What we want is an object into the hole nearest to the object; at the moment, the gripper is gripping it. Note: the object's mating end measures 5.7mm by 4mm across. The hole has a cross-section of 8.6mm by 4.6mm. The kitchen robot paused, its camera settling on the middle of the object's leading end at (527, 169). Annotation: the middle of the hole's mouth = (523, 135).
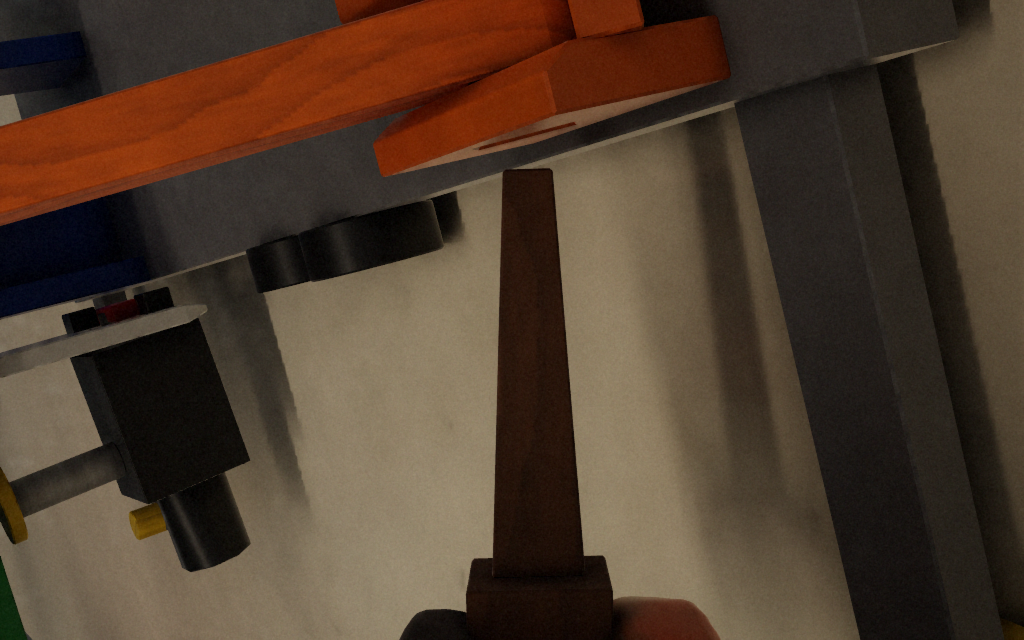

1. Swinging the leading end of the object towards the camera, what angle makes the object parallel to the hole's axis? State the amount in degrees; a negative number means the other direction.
1.6

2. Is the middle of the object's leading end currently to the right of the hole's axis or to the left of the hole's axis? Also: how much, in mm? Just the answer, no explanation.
0.5 mm left

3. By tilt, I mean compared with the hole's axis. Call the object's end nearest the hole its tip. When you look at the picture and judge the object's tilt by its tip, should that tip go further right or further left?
The tip should go further left.

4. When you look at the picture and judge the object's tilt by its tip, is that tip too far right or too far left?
The tip is too far right.
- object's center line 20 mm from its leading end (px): (533, 373)
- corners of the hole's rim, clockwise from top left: (477, 147), (566, 121), (568, 124), (483, 148)
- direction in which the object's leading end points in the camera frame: [-0.03, -1.00, -0.07]
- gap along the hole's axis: 3.3 mm
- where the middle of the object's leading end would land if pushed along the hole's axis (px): (518, 137)
